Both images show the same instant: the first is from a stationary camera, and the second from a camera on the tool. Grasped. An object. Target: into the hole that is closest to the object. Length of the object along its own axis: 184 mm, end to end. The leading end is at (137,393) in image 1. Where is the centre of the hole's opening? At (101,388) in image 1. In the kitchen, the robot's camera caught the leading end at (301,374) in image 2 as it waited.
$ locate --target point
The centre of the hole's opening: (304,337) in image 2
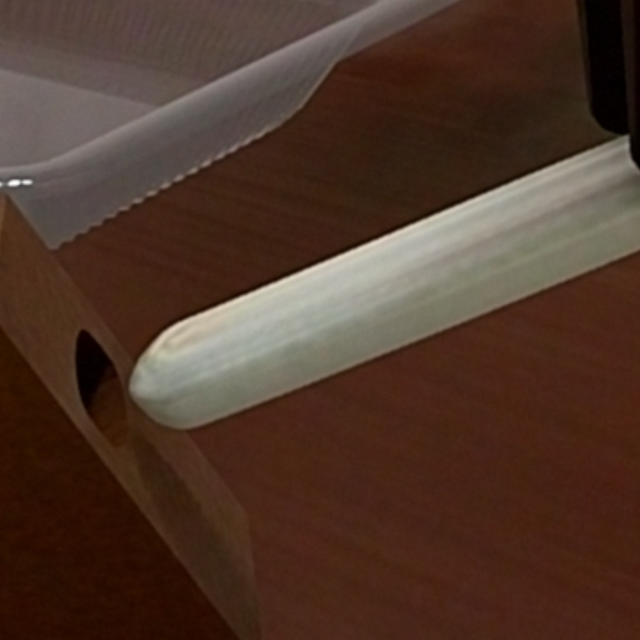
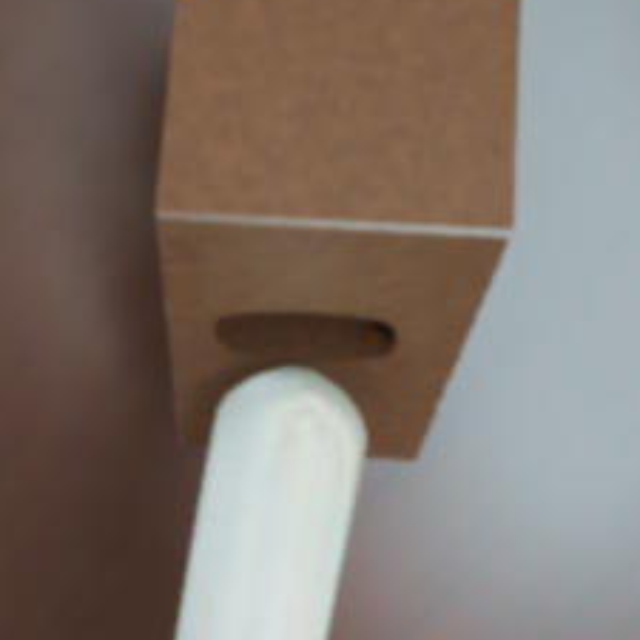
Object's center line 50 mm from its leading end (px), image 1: (564,218)
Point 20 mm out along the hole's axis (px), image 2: (292,504)
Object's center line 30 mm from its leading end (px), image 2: (252,622)
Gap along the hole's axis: 3.2 mm
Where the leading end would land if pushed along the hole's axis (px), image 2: (303,348)
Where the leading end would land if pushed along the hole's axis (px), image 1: (113,404)

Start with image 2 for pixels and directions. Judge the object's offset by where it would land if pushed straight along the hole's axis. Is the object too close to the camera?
No.

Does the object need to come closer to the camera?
Yes.

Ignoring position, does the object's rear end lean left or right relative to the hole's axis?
Left

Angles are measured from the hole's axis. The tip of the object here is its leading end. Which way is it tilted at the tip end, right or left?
right
